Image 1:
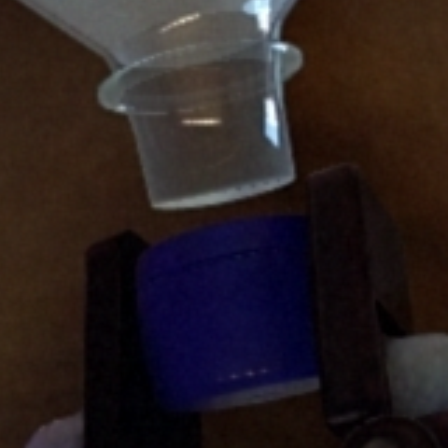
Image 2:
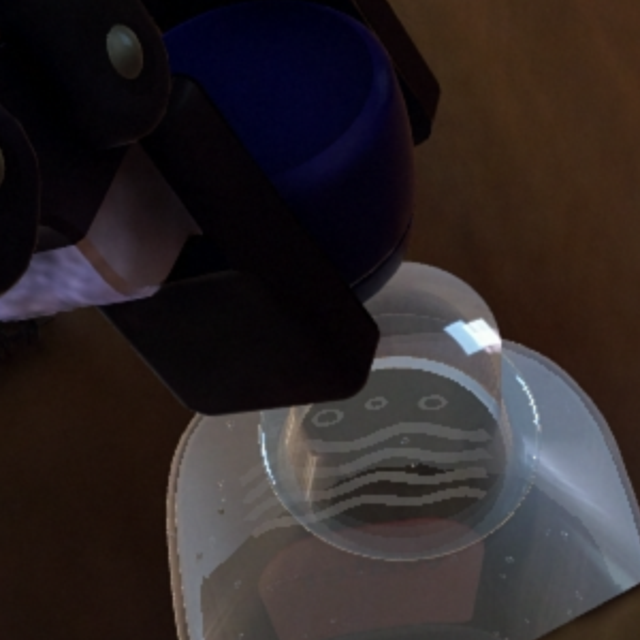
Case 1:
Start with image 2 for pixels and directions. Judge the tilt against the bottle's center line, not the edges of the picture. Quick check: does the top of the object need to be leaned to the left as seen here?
No.
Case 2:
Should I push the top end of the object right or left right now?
Right
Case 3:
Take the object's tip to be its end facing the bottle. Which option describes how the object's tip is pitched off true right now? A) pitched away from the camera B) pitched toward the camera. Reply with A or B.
B
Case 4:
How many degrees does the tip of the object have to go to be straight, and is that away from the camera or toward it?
4°, away from the camera
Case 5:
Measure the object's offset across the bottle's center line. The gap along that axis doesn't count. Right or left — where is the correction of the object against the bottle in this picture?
Right
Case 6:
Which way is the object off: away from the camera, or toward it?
away
